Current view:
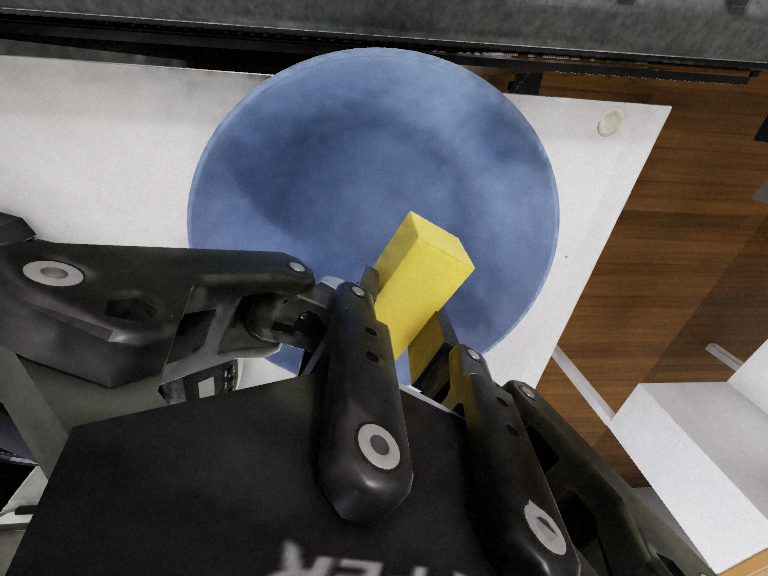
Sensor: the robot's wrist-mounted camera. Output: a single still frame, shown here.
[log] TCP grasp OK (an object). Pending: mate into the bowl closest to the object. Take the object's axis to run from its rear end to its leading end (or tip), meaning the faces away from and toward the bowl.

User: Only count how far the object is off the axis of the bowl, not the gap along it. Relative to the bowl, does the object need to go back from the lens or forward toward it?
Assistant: Forward toward the lens, 10.8 mm.
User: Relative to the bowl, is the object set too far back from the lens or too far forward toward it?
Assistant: Too far back from the lens, 10.8 mm.
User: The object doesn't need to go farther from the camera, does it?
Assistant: No, it doesn't.
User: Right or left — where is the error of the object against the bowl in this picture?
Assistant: Right
